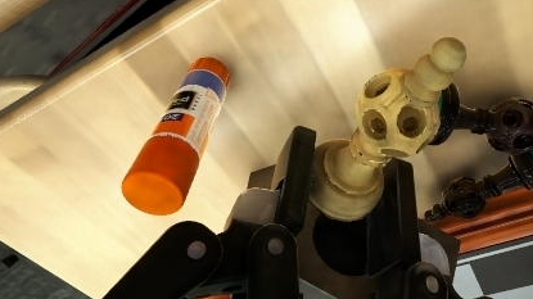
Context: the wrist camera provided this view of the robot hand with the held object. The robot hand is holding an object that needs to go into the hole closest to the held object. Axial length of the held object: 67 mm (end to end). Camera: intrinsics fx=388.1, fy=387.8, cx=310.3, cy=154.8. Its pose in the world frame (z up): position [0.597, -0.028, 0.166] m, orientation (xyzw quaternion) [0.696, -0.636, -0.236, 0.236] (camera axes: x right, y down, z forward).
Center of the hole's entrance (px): [349, 237]
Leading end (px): [338, 182]
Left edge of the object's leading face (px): [298, 176]
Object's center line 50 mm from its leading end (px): [411, 92]
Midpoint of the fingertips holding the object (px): [344, 157]
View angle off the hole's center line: 29 degrees
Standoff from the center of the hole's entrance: 28 mm
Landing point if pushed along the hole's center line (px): [318, 216]
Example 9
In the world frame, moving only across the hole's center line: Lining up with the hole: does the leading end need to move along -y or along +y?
-y
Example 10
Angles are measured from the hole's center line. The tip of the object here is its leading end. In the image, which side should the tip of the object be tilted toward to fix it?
Right
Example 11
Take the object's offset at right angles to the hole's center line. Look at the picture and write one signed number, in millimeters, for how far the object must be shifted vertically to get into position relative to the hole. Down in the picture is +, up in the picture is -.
+8 mm
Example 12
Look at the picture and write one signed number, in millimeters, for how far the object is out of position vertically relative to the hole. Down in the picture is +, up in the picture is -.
-8 mm
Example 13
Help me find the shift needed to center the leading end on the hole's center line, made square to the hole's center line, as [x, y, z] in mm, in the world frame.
[-4.3, -13.1, 6.3]
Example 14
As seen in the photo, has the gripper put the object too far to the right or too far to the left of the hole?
It has put it too far to the left.
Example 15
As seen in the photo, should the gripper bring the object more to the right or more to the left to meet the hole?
It should bring it more to the right.
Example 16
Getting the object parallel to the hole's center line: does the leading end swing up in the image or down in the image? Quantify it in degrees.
Down, 2 degrees
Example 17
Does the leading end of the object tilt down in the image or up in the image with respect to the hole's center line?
Up
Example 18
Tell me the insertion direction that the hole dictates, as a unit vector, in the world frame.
[-0.94, 0.17, -0.28]
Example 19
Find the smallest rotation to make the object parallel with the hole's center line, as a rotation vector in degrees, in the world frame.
[-1, 2, 4]
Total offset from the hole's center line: 15 mm
